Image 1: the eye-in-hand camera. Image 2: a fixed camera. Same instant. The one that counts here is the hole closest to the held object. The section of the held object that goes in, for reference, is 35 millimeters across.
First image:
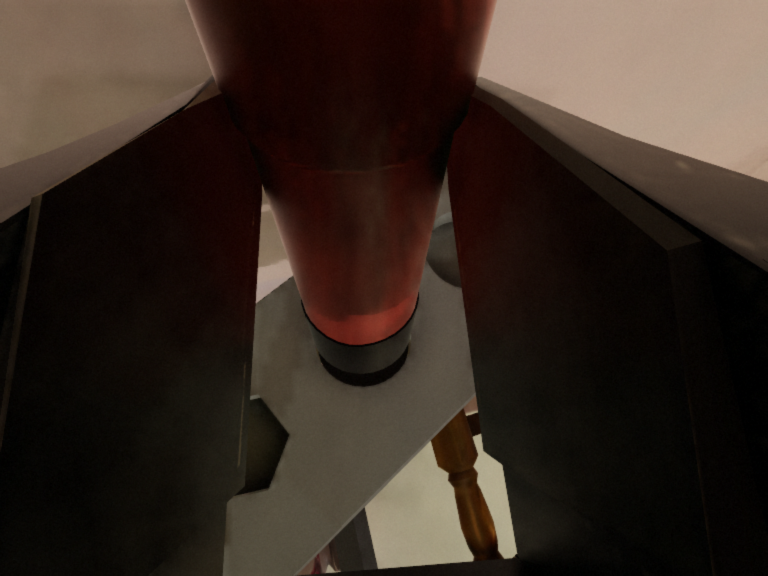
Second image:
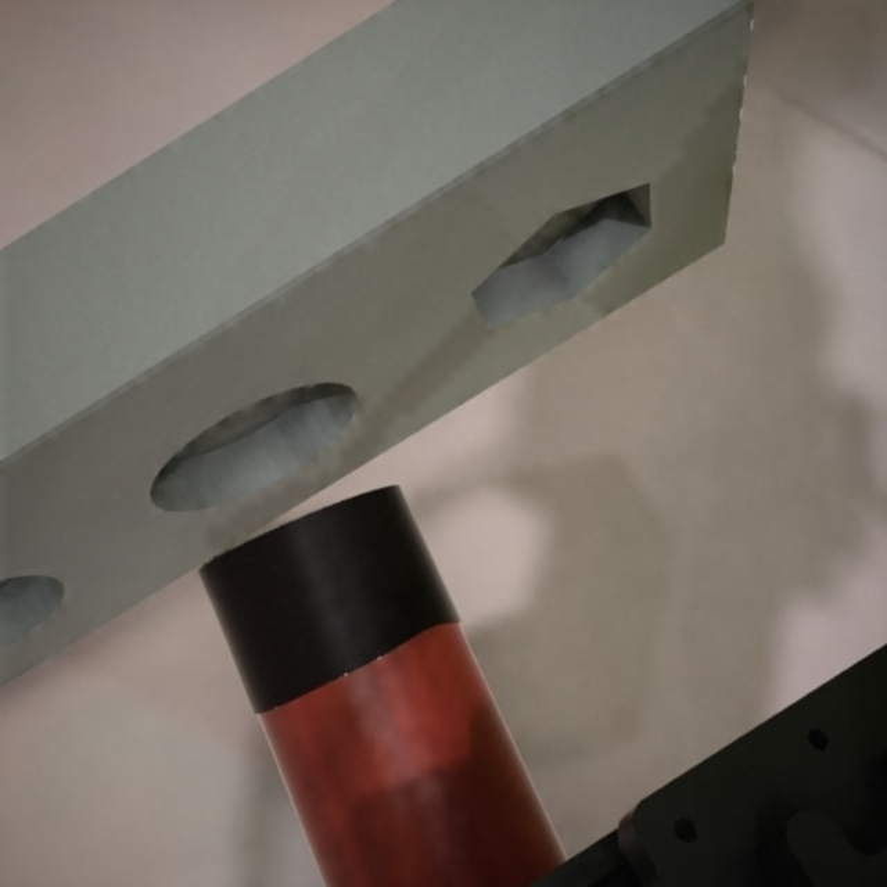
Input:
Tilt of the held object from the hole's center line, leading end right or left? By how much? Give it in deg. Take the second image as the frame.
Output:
6 degrees right
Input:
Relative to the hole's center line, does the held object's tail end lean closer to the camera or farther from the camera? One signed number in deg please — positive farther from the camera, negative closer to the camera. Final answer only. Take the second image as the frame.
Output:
11
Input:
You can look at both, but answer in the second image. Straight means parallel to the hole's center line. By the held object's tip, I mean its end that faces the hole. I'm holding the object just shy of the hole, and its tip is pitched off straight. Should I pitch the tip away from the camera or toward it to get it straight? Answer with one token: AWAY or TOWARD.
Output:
AWAY
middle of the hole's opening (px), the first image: x=363, y=337
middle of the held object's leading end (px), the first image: x=362, y=326
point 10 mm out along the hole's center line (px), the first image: x=363, y=331
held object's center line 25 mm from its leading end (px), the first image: x=360, y=289
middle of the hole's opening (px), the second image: x=256, y=449
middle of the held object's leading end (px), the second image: x=300, y=527
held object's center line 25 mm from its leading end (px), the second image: x=361, y=672
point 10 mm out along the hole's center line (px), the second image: x=284, y=500
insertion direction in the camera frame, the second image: [-0.49, -0.83, 0.28]
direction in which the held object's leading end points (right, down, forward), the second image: [-0.40, -0.91, 0.10]
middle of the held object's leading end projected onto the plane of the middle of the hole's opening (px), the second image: x=257, y=450
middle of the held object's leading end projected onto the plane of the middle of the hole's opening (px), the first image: x=362, y=336
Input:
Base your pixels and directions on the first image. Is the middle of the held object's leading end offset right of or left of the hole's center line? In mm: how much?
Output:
0.3 mm left
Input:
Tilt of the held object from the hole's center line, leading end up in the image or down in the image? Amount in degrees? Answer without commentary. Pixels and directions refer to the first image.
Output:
12 degrees down
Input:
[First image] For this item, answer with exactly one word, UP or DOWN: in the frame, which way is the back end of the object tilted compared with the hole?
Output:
UP
